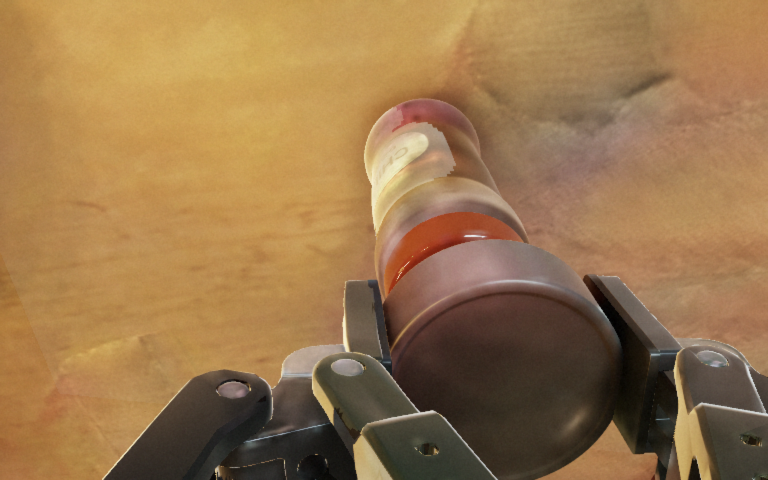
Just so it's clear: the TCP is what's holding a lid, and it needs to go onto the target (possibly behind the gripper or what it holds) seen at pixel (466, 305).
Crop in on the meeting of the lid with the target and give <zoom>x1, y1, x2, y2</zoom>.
<zoom>230, 70, 640, 480</zoom>
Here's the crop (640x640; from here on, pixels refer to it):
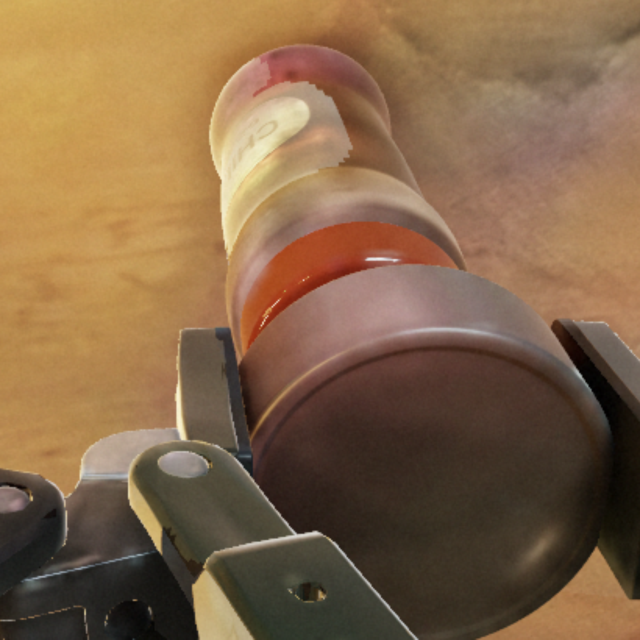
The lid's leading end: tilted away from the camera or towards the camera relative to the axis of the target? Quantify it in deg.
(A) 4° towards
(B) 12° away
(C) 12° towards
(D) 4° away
D
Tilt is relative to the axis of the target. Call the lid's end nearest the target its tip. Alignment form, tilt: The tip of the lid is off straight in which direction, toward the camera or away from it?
The tip is off straight by 4° away from the camera.
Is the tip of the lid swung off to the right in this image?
No.
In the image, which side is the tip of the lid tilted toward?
Left
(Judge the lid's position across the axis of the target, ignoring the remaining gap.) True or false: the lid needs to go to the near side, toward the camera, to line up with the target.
False
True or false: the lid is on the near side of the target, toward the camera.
True
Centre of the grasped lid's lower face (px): (397, 423)
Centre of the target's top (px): (368, 367)
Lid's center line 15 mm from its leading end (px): (419, 485)
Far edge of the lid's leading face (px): (436, 557)
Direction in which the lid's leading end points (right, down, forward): [-0.07, -0.42, 0.91]
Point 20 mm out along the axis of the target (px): (389, 442)
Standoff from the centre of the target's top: 27.8 mm
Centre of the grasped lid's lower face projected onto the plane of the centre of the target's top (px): (366, 319)
